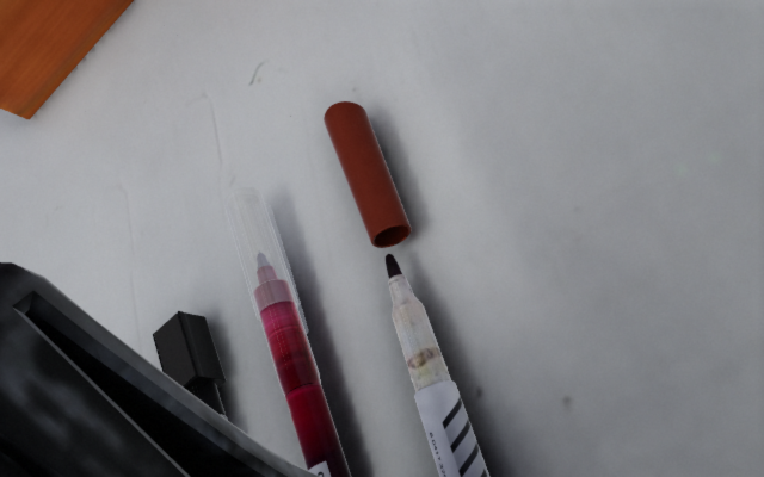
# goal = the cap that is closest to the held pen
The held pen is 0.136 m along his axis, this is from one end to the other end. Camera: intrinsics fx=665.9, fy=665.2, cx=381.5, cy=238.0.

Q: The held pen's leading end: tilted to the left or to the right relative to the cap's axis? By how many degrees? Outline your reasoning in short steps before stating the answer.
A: Leading end at (388, 254)
50 mm back along its center line: (454, 447)
If it were straight, that would be at (461, 444)
The difference has a component of 7.4 px to the left
At about 4.54 px/mm, that's 7.4 / 4.54 = 1.6 mm
Its back end leans asin(1.6 / 50) = 2° that way, so its leading end points to the right
Final answer: Right, 2°

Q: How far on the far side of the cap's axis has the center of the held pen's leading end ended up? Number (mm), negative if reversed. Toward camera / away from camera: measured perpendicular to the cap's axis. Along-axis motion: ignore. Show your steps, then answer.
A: Leading end at (388, 254), cap at (391, 236)
Gap along the axis ≈ 3.5 mm
Pushed straight in, it lands at (383, 242)
Its miss has a component of 2.9 px further from the camera
Scale that way ≈ 1.77 px/mm
Offset = 2.9 / 1.77 = 1.6 mm
Final answer: 1.6

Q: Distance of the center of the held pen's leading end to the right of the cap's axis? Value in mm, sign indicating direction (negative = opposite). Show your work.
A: Leading end at (388, 254), cap at (391, 236)
Gap along the axis ≈ 3.5 mm
Pushed straight in, it lands at (383, 242)
Its miss has a component of 9.5 px to the left
Scale that way ≈ 3.9 px/mm
Offset = 9.5 / 3.9 = 2.4 mm
Final answer: -2.4
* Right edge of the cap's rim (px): (408, 230)
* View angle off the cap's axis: 63°
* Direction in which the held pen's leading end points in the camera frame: [-0.29, -0.84, 0.46]
